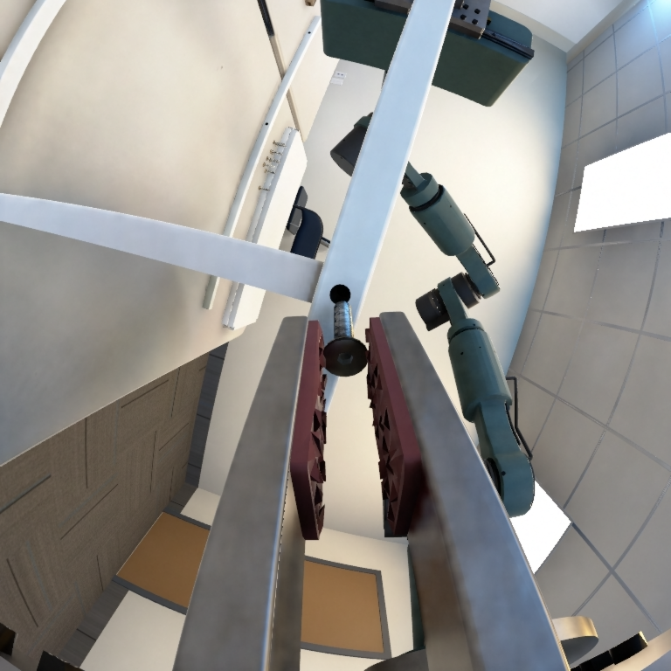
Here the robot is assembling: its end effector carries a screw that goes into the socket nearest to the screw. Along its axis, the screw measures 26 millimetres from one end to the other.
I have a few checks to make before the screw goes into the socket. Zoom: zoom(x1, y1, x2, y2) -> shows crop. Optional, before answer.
zoom(260, 240, 400, 380)
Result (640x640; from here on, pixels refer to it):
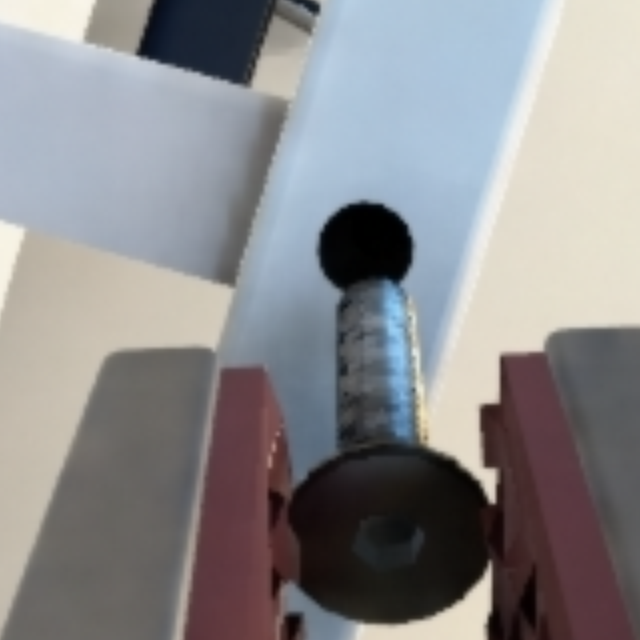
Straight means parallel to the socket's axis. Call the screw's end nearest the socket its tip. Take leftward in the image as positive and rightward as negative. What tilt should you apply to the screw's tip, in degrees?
-2°
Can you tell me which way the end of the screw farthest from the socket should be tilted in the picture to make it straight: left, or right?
Left
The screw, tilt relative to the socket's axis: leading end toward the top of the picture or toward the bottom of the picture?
Up
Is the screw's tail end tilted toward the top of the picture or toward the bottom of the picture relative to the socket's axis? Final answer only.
Down
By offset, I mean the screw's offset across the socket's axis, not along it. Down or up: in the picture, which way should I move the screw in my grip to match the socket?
up
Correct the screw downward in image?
No
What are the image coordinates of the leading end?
(375, 309)
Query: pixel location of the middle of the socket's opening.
(365, 249)
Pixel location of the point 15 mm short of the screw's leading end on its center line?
(382, 429)
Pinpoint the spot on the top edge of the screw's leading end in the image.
(375, 273)
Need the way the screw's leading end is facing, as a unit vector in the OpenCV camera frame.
[-0.01, -0.50, 0.87]
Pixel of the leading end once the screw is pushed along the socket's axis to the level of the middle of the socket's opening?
(376, 299)
